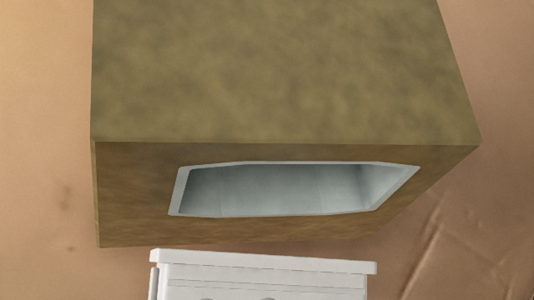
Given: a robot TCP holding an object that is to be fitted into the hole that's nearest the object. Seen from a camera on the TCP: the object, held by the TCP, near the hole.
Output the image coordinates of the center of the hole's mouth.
(290, 191)

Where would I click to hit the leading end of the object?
(259, 255)

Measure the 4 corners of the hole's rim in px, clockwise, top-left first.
(191, 164), (415, 164), (365, 212), (176, 216)

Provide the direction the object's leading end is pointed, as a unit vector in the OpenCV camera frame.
[0.06, -0.98, 0.20]

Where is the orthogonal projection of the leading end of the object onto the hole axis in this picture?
(298, 242)

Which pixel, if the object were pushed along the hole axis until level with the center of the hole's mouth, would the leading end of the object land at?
(253, 205)

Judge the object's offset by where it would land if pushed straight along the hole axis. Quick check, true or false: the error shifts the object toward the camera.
False

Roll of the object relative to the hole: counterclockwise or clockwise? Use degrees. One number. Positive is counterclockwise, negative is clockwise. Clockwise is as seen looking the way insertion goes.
0

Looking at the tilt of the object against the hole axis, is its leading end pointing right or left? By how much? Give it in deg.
Right, 11 degrees

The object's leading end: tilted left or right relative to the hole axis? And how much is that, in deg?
Right, 11 degrees

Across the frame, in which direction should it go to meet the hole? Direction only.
right

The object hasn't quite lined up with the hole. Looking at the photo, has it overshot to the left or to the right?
It has overshot to the left.

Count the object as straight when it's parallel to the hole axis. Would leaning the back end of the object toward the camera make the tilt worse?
No

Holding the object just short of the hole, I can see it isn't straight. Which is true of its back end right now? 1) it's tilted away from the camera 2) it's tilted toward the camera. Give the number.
1

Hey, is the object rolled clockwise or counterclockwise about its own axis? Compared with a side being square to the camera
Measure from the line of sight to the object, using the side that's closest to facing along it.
Clockwise

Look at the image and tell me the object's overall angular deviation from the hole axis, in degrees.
18 degrees

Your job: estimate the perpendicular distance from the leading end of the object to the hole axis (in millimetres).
9.5 mm
